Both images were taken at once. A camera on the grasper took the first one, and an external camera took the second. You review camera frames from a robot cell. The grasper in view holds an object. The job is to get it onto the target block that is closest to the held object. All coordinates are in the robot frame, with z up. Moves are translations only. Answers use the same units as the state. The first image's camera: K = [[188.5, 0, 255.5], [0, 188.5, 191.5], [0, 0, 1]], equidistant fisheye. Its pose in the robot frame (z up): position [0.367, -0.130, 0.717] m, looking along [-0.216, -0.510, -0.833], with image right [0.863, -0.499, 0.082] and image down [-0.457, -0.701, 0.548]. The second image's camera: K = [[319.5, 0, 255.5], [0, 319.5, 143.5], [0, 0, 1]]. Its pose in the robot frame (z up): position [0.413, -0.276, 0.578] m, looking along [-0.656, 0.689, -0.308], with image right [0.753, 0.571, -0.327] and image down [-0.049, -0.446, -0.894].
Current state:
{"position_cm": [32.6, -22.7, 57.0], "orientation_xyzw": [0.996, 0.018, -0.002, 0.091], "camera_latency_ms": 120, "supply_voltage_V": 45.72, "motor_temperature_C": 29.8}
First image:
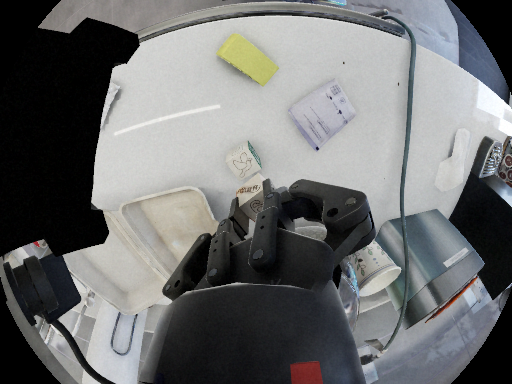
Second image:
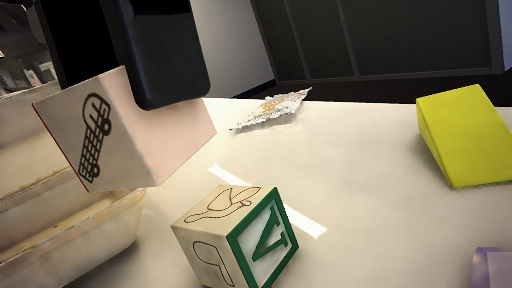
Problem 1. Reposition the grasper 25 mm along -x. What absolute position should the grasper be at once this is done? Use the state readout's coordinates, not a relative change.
[30.1, -22.7, 57.0]
